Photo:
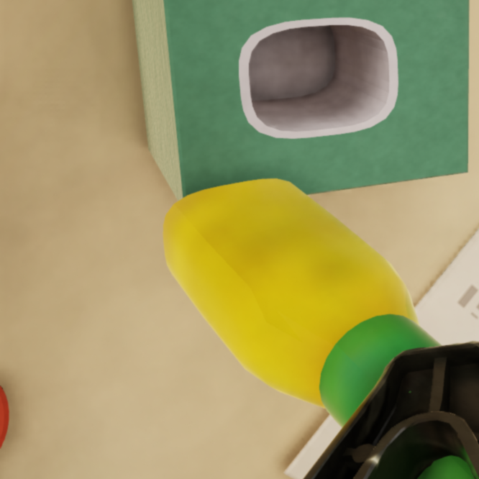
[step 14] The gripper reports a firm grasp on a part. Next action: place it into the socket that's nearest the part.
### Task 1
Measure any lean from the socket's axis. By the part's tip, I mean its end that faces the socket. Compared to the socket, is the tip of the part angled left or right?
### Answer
Left.
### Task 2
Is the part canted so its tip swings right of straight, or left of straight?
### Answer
Left
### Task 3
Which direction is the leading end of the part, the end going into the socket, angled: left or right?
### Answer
left
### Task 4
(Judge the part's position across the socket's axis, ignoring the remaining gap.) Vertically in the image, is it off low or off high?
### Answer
Low
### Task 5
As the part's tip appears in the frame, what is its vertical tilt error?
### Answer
Tip tilted up
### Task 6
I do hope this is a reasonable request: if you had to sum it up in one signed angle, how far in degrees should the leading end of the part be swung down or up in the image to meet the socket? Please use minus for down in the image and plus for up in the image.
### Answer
-6.0°
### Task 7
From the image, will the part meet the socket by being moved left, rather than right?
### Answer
No
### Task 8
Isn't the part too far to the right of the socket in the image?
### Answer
No
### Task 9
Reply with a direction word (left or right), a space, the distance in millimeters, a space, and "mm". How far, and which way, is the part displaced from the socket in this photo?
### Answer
left 24.7 mm
